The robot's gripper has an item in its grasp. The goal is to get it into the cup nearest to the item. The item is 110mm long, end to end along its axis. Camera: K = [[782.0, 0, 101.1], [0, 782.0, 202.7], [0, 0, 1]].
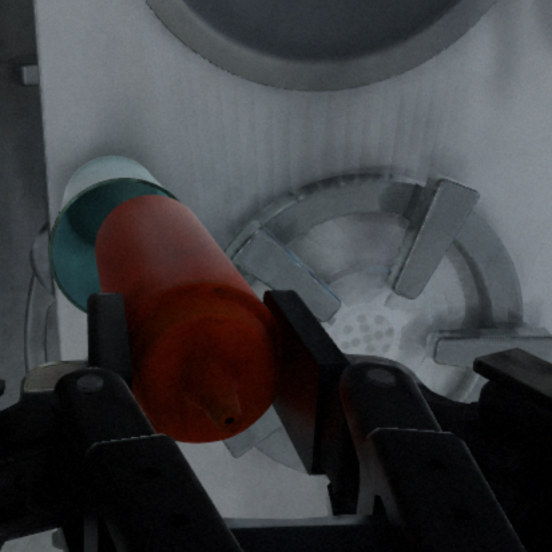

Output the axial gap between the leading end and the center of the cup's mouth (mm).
5.6 mm
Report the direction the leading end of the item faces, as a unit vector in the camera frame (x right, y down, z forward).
[-0.06, -0.23, 0.97]
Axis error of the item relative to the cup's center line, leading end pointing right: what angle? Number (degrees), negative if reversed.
-1.2
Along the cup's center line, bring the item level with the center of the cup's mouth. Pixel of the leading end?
(148, 243)
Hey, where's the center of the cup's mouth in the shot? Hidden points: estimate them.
(123, 251)
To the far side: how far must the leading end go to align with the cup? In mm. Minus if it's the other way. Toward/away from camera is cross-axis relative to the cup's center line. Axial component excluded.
+0.5
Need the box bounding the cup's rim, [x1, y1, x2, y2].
[52, 181, 195, 318]
